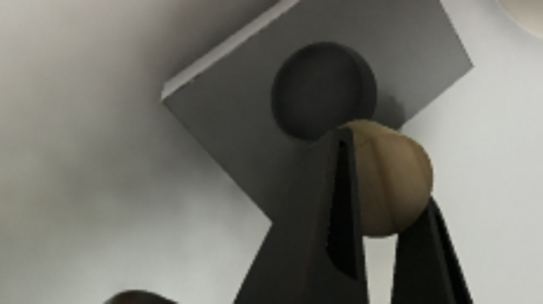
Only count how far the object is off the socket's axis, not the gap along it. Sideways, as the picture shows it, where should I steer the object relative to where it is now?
Further left
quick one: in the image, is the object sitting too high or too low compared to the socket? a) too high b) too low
b
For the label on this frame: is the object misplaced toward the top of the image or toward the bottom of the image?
Bottom
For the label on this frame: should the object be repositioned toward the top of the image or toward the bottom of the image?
Top
